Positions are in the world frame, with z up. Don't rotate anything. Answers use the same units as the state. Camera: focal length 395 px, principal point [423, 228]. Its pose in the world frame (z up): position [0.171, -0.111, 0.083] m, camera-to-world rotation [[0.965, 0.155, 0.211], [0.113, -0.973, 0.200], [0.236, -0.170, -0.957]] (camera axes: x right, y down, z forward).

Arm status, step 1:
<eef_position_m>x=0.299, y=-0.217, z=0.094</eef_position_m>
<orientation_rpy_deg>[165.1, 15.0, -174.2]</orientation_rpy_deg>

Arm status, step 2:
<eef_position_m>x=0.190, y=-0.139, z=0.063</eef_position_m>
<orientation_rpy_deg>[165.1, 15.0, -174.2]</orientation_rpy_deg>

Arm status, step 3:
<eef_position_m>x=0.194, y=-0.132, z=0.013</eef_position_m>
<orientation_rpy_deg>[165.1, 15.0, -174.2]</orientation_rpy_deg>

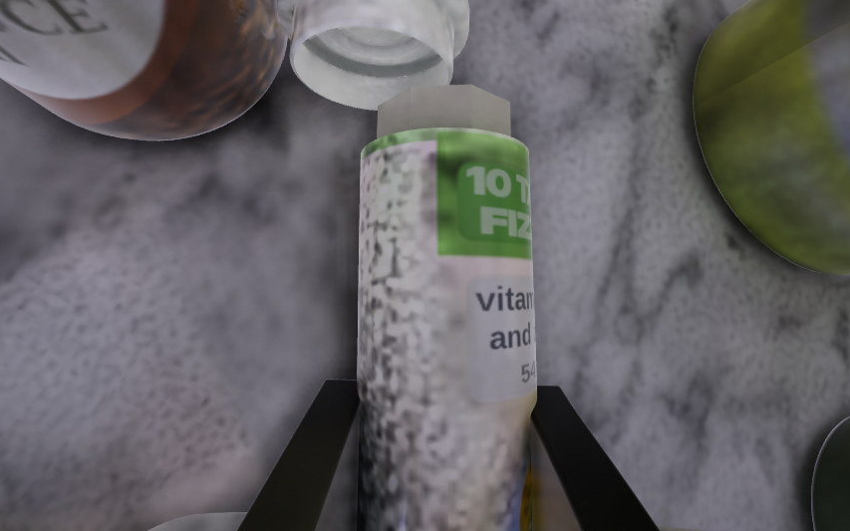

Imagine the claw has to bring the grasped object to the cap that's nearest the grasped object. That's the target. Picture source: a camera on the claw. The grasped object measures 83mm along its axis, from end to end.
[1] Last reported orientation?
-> [165.1, 15.0, -174.2]

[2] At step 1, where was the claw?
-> x=0.299, y=-0.217, z=0.094
